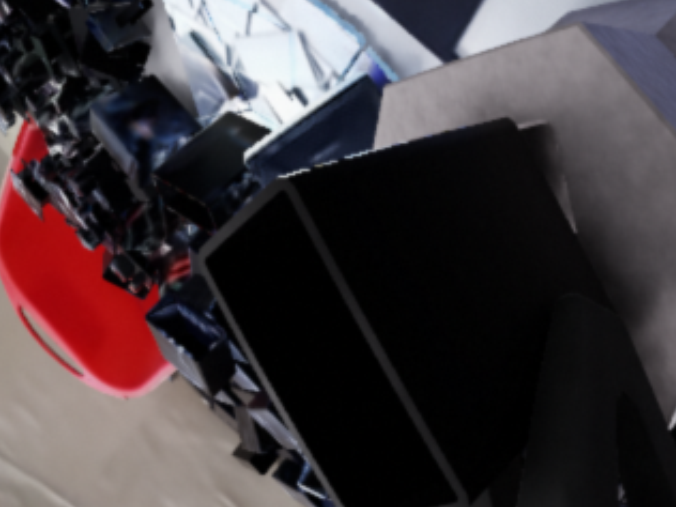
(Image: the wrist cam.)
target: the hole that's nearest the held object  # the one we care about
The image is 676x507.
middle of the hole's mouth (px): (517, 254)
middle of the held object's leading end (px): (520, 250)
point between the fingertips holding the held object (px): (521, 325)
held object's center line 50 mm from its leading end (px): (324, 370)
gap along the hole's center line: 3.0 mm
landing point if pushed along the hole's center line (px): (528, 246)
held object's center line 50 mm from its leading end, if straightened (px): (311, 346)
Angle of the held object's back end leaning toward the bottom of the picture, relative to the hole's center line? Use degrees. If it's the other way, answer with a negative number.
4
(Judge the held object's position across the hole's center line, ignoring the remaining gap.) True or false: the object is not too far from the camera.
True
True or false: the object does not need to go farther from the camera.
False
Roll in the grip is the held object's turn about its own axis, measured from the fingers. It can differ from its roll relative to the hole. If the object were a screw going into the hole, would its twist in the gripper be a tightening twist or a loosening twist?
It would be a loosening twist of 5 degrees.
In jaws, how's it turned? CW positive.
-5°
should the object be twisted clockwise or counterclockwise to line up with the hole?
clockwise
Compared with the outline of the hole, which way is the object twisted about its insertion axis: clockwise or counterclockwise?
It's twisted counterclockwise.
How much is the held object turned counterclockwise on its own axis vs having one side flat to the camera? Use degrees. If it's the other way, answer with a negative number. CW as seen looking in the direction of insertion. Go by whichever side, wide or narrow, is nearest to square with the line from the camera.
-3
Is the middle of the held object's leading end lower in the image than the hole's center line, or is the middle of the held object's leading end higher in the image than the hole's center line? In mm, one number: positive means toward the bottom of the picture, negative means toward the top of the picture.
-0.4
